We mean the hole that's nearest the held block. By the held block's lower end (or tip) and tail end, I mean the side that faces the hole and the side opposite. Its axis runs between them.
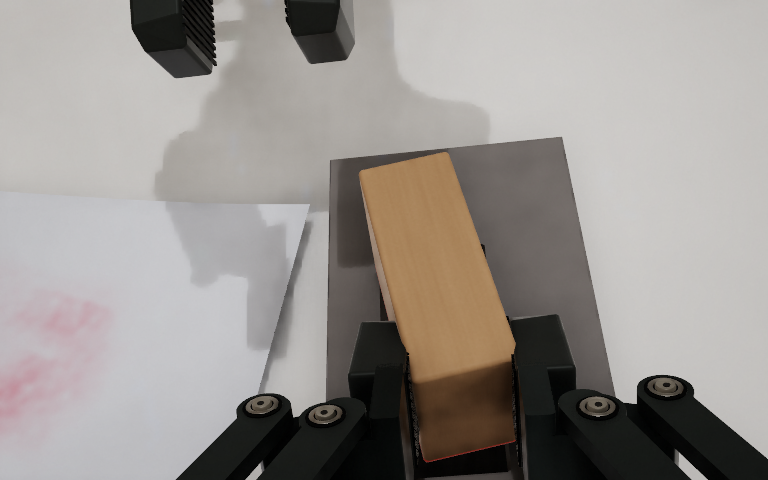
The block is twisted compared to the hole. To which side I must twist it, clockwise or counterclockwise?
Clockwise
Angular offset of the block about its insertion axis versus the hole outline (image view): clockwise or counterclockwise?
counterclockwise
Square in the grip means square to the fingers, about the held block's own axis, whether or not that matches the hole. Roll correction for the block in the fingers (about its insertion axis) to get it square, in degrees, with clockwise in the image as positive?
12°
